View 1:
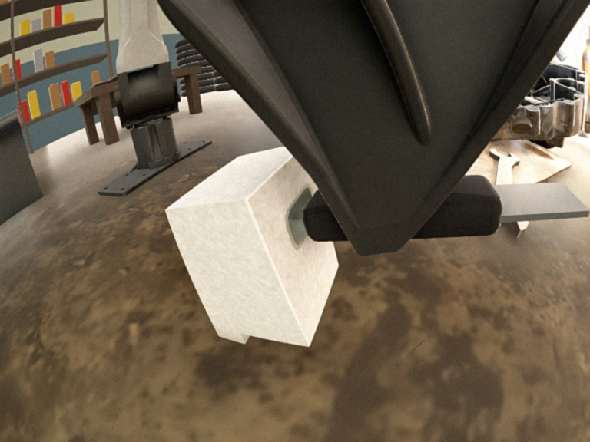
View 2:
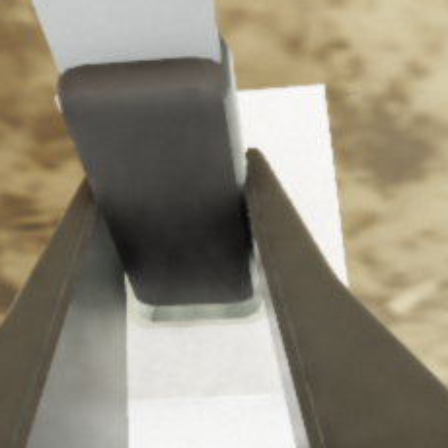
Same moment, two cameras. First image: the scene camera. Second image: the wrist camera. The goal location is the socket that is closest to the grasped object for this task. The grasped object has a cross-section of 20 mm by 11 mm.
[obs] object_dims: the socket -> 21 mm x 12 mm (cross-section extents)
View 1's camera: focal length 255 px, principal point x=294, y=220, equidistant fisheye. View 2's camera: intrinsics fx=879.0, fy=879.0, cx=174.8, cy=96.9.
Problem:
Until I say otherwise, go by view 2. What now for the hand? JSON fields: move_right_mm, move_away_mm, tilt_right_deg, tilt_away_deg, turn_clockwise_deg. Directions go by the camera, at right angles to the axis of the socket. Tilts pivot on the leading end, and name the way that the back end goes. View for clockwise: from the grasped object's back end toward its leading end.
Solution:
{"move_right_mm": -0.1, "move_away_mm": 0.6, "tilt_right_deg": 0, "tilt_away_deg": 0, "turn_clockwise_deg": -1}
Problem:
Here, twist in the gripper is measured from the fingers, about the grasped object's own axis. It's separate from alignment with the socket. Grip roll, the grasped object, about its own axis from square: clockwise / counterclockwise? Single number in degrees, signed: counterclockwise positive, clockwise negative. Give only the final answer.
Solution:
-6
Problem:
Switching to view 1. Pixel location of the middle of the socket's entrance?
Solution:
x=303, y=214
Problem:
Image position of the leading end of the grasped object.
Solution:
x=311, y=213
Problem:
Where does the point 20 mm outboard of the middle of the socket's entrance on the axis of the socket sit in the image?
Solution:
x=365, y=210
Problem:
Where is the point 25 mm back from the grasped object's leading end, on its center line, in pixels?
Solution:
x=391, y=207
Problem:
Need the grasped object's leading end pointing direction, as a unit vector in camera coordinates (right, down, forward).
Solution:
[-0.90, 0.05, 0.44]
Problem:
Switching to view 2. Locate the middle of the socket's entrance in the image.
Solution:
x=198, y=285
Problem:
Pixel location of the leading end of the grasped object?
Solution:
x=197, y=280
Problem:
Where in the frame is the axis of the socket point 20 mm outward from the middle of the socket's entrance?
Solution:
x=181, y=224
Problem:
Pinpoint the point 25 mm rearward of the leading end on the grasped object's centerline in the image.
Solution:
x=176, y=199
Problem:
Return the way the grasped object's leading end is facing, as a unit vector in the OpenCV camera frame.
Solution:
[0.14, 0.61, 0.78]
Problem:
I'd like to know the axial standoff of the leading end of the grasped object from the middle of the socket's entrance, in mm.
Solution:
2.9
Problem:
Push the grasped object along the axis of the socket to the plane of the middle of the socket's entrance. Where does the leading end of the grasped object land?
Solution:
x=199, y=288
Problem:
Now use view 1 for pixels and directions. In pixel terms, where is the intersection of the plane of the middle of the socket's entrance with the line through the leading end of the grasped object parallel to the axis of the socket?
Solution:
x=302, y=213
